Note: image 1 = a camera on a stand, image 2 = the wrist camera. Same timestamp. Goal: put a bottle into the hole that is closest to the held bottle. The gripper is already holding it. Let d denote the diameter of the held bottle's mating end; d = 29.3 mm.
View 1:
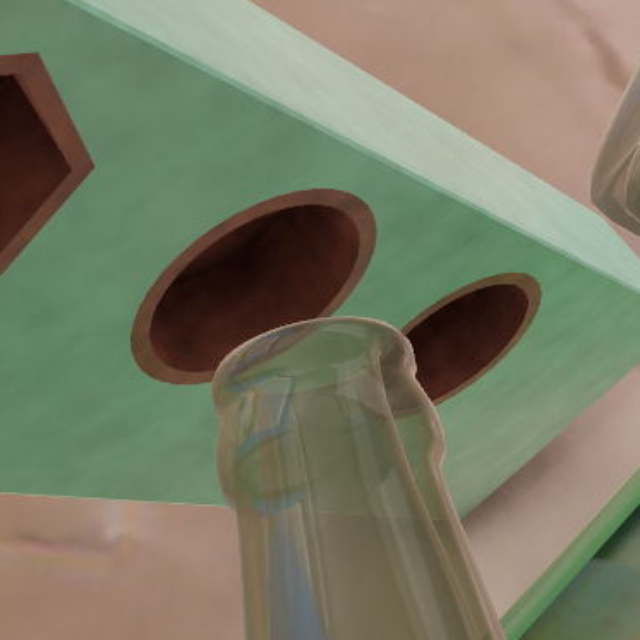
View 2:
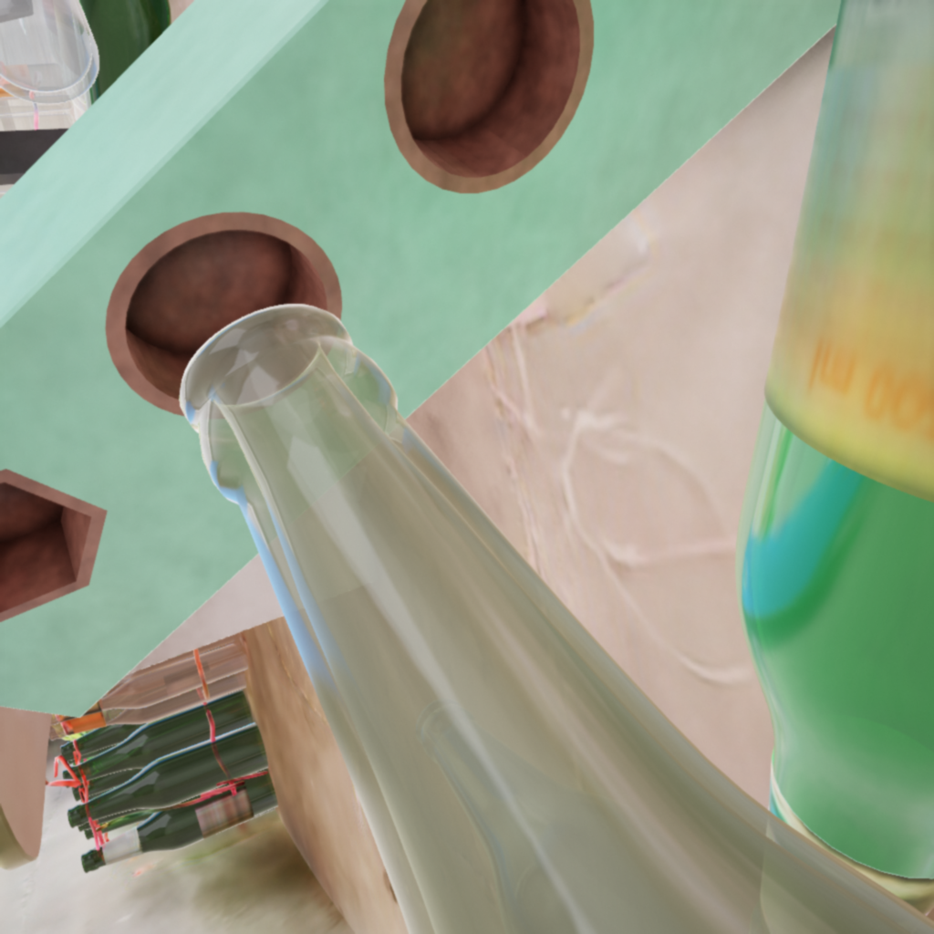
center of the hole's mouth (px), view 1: [257, 292]
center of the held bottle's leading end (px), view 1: [308, 357]
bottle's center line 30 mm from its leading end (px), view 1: [357, 579]
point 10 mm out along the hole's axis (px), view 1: [293, 346]
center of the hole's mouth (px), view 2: [233, 324]
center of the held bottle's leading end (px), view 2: [260, 361]
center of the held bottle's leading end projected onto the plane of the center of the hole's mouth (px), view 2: [234, 319]
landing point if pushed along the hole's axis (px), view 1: [263, 291]

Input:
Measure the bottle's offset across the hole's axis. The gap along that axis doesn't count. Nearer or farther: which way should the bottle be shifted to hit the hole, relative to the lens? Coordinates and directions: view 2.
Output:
Farther

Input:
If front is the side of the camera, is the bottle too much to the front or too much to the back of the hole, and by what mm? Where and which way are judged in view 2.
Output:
Too much to the front, 0.7 mm.

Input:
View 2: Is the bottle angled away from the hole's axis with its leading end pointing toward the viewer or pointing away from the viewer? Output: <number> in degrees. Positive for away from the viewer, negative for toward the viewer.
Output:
-20

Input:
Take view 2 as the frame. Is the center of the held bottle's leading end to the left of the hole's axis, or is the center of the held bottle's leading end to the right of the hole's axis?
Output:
right

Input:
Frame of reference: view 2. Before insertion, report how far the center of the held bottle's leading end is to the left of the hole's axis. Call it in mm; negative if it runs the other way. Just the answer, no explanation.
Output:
-0.7

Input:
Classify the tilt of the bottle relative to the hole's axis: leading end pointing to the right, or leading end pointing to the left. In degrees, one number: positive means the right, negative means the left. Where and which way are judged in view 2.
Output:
-1

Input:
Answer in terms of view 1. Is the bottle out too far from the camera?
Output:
Yes

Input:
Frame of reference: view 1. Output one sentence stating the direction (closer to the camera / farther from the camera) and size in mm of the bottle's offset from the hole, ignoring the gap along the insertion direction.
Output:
The bottle is 0.6 mm farther from the camera.
